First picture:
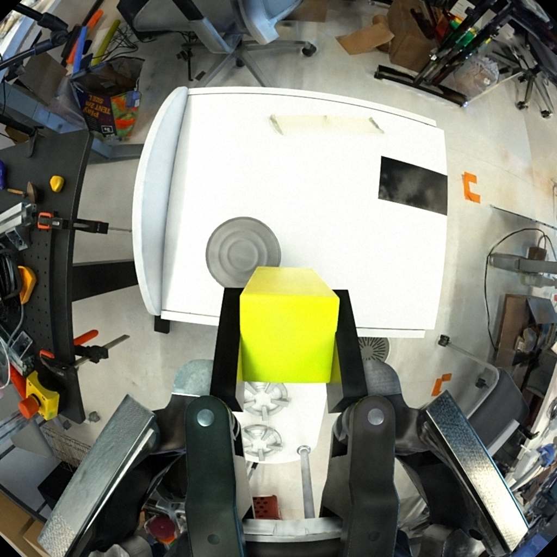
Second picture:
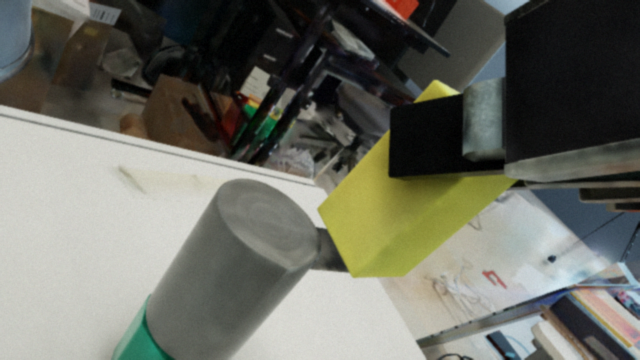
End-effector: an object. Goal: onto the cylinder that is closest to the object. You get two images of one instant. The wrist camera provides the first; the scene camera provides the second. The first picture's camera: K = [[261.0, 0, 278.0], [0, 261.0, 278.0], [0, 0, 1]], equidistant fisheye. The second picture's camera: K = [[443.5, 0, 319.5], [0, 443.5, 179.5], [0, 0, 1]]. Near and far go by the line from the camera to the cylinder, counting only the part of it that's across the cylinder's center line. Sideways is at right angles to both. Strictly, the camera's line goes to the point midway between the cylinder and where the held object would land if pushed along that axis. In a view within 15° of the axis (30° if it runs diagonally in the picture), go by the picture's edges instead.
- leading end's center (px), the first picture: (284, 295)
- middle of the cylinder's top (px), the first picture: (241, 256)
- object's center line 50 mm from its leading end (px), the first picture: (287, 330)
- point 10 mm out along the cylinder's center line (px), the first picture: (239, 256)
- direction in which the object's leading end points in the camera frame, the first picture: [0.00, -0.18, 0.98]
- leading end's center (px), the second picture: (360, 243)
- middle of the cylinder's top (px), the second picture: (271, 221)
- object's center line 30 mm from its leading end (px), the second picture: (416, 189)
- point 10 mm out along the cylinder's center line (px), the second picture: (285, 201)
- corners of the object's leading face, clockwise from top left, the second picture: (315, 208), (366, 215), (403, 277), (351, 279)
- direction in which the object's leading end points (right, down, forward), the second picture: [-0.58, 0.67, 0.46]
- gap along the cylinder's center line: 11 mm
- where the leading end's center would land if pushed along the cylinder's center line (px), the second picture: (341, 263)
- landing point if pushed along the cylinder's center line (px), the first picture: (283, 291)

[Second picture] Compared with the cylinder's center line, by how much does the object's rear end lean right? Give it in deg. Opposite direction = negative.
3.5

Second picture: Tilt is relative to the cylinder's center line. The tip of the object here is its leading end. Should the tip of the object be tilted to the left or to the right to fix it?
The tip should be tilted to the right.

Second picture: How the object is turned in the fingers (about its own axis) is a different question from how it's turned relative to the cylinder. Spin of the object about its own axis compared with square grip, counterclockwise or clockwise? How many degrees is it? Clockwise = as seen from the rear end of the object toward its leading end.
clockwise, 1.2°

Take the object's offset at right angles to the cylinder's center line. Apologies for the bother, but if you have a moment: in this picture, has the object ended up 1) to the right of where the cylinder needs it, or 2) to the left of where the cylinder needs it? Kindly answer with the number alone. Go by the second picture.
1

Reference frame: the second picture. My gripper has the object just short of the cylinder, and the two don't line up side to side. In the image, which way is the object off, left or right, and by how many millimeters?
Right, 30 mm

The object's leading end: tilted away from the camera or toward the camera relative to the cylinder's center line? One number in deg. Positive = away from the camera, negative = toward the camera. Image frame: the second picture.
2.9

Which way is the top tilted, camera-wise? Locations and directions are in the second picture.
Toward the camera.
